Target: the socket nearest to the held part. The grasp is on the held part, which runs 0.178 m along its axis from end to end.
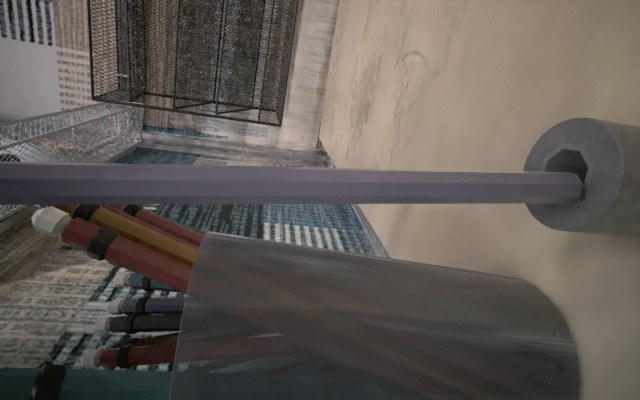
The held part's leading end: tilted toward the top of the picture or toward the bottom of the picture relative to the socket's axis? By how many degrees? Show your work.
Leading end at (571, 187)
50 mm back along its center line: (360, 185)
If it were straight, that would be at (360, 161)
The difference has a component of 23.9 px toward the bottom of the picture
At about 5.02 px/mm, that's 23.9 / 5.02 = 4.8 mm
Its tail end leans asin(4.8 / 50) = 6° that way, so its leading end points toward the top of the picture
Answer: 6° up
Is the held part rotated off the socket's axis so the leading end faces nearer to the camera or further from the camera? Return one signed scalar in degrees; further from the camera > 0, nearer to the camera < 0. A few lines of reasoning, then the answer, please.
Leading end at (571, 187)
50 mm back along its center line: (360, 185)
If it were straight, that would be at (360, 161)
The difference has a component of 2.9 px nearer to the camera
At about 1.44 px/mm, that's 2.9 / 1.44 = 2.0 mm
Its tail end leans asin(2.0 / 50) = 2° that way, so its leading end points further from the camera
Answer: 2
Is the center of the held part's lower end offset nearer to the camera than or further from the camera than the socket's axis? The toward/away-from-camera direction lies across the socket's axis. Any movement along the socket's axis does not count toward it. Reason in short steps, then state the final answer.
Leading end at (571, 187), socket at (563, 174)
Gap along the axis ≈ 1.4 mm
Pushed straight in, it lands at (576, 188)
Its miss has a component of 15.3 px nearer to the camera
Scale that way ≈ 3.72 px/mm
Offset = 15.3 / 3.72 = 4.1 mm
Answer: nearer
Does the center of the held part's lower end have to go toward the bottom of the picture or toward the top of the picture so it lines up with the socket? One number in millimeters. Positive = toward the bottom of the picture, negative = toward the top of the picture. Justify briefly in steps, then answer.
Leading end at (571, 187), socket at (563, 174)
Gap along the axis ≈ 1.4 mm
Pushed straight in, it lands at (576, 188)
Its miss has a component of 12.3 px toward the bottom of the picture
Scale that way ≈ 4.36 px/mm
Offset = 12.3 / 4.36 = 2.8 mm
Answer: -2.8
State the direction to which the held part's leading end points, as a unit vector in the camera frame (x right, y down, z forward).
[0.98, 0.00, 0.20]
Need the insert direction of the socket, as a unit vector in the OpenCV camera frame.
[0.98, 0.10, 0.18]
